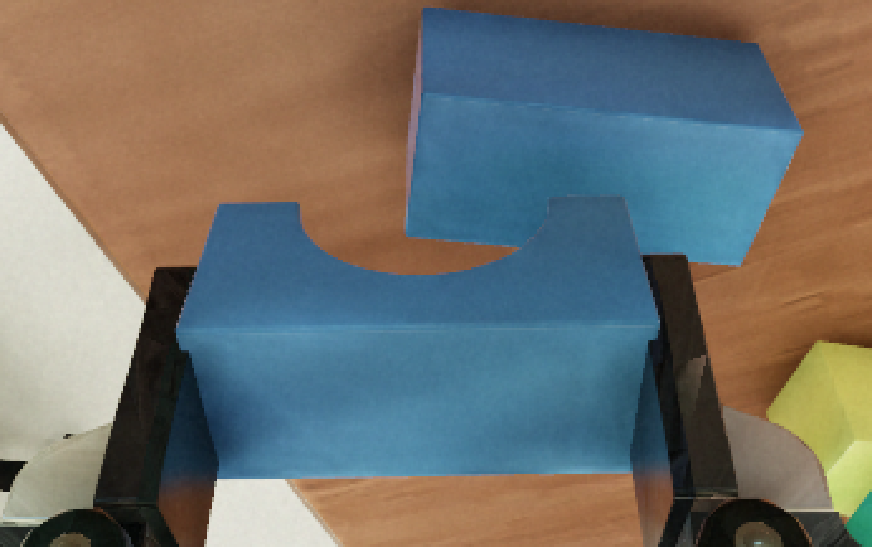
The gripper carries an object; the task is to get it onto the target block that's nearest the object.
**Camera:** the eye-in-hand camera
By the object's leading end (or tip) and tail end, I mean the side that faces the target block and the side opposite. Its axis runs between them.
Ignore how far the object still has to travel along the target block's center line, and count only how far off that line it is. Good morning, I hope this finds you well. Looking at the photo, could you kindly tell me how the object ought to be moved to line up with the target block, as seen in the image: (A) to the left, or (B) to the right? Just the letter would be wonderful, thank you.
B
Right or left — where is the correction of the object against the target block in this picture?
Right
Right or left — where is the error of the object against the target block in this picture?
Left
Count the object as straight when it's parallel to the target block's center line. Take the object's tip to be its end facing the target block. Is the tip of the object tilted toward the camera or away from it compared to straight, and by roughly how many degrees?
Away from the camera, 5°
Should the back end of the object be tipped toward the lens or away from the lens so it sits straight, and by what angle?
Away from the lens, 5°
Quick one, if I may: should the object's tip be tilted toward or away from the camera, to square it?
Toward
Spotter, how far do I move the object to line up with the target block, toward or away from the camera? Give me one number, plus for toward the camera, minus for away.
+4.0 mm
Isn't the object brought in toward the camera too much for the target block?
No
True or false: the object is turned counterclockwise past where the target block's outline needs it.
True
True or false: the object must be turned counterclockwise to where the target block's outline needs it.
False
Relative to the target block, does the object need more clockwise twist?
Yes.
